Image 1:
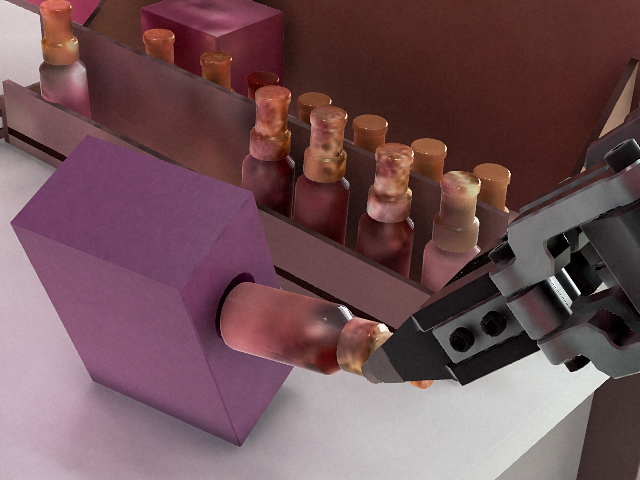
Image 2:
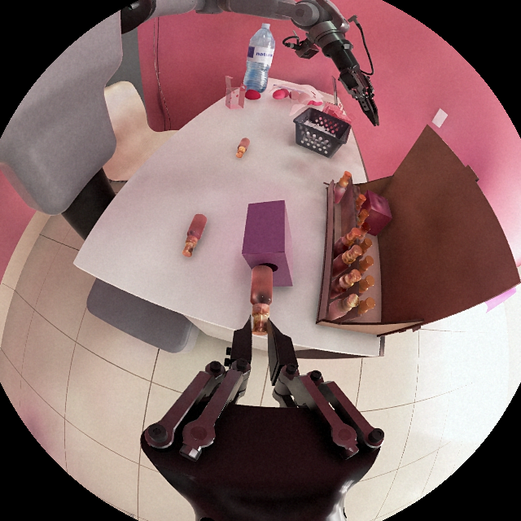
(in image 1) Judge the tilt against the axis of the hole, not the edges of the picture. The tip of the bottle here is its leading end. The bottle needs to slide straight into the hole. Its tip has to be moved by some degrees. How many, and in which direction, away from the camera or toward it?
5 degrees, toward the camera.
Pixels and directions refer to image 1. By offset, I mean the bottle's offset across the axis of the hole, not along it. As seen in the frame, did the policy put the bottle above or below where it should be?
Below
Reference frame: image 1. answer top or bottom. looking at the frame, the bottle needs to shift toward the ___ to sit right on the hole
top
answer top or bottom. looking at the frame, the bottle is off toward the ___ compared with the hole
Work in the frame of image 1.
bottom
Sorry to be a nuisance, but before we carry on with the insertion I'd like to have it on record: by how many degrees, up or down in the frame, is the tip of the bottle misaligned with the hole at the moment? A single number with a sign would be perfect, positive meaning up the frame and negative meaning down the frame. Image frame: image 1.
-6°
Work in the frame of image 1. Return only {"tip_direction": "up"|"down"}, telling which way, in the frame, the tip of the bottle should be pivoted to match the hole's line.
{"tip_direction": "up"}
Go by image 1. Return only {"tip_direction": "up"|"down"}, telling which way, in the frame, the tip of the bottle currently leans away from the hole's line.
{"tip_direction": "down"}
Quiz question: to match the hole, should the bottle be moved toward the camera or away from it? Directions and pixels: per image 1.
Away from it
